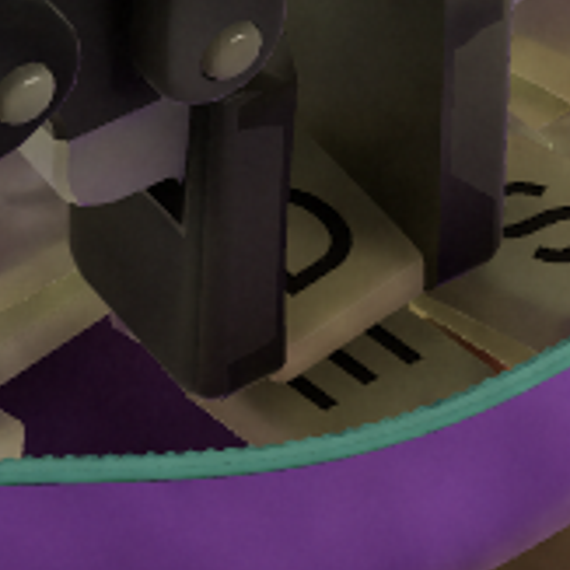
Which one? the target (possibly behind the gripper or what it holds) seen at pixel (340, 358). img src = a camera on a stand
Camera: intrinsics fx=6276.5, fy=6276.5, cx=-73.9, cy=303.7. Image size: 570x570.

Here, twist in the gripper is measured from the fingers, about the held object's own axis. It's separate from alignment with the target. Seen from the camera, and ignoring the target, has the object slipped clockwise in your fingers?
No
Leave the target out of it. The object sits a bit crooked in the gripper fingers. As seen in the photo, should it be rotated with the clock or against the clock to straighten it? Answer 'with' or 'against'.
with
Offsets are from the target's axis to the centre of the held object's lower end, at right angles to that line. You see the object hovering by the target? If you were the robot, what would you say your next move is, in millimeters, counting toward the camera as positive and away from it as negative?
+5.7 mm
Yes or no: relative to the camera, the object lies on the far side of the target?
Yes
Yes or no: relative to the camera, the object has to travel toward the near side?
Yes
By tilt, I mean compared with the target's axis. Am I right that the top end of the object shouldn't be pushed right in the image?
No
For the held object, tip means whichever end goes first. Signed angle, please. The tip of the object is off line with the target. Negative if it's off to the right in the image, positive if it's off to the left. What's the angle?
-2.6°
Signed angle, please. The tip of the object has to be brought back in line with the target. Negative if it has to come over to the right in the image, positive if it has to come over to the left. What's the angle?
2.6°
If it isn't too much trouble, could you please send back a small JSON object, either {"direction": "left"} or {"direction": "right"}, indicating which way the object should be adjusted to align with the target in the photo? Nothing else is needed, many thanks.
{"direction": "right"}
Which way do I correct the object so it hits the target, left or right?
right
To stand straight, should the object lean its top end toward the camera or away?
away
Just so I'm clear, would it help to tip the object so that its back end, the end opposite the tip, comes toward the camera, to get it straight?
No
